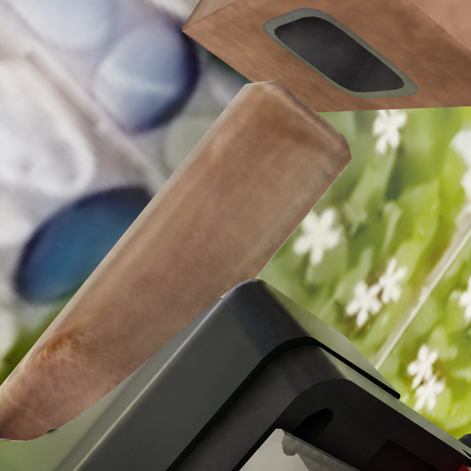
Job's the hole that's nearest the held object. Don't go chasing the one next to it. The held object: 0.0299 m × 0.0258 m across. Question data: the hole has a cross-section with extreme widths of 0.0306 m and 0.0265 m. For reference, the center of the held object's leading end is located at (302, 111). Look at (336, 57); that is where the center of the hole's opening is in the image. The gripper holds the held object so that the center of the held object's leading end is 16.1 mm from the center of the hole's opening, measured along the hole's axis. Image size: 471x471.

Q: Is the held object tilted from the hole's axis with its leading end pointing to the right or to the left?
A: Right
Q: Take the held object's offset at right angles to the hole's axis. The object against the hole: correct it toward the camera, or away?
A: toward the camera
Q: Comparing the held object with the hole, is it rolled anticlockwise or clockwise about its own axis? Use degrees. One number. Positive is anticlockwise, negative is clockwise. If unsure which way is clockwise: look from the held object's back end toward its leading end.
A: 9
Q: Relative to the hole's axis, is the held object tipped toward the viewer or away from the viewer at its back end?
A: Away
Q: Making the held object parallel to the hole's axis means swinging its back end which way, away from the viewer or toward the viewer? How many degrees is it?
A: 6° toward
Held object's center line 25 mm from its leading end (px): (240, 188)
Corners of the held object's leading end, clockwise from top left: (252, 79), (274, 75), (361, 148), (326, 142)
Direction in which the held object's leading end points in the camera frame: [0.63, -0.78, 0.00]
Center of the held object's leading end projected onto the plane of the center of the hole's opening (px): (333, 58)
